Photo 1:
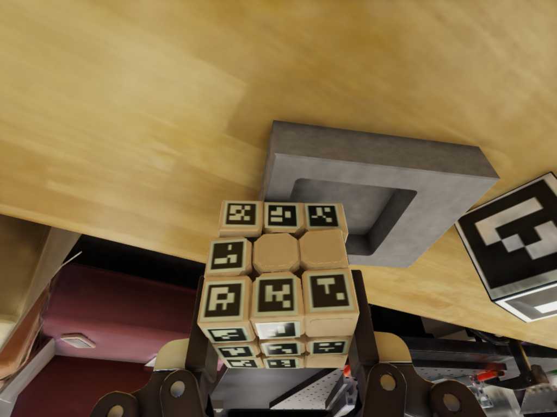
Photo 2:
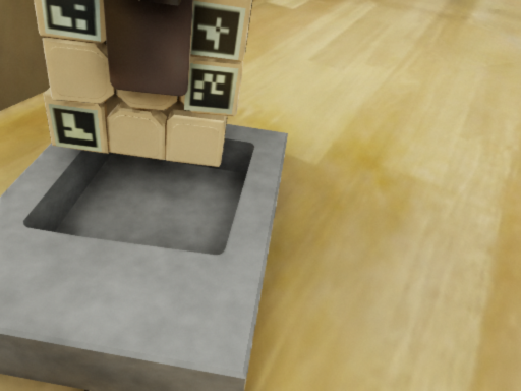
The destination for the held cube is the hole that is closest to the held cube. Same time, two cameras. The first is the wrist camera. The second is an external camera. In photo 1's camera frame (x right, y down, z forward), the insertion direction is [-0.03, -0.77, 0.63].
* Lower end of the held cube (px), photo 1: [281, 237]
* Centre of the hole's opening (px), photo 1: [340, 223]
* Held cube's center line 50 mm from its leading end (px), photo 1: [283, 333]
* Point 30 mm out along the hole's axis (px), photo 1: [350, 275]
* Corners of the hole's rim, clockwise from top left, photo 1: [295, 177], [423, 190], [371, 256], [273, 249]
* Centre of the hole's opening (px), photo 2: [155, 178]
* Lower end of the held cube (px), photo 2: [154, 118]
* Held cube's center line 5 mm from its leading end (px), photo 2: [154, 106]
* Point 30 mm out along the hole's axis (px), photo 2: [147, 98]
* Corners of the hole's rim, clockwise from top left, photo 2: [106, 119], [255, 143], [223, 260], [18, 226]
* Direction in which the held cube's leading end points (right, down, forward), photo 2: [-0.16, 0.75, 0.64]
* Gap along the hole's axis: 4.6 mm
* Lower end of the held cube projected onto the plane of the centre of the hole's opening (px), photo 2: [155, 128]
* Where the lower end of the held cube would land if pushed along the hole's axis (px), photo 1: [280, 230]
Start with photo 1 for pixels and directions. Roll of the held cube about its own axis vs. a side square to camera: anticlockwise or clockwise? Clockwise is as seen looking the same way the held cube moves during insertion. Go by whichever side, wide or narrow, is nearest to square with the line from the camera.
Clockwise
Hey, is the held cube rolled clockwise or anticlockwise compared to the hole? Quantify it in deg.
Anticlockwise, 7 degrees
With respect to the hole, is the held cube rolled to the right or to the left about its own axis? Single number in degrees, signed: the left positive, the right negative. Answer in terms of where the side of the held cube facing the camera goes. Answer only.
7
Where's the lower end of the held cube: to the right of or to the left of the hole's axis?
Left
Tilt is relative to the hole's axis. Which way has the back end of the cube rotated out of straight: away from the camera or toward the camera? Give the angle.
Toward the camera, 4°
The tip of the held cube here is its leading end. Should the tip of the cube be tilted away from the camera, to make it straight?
No
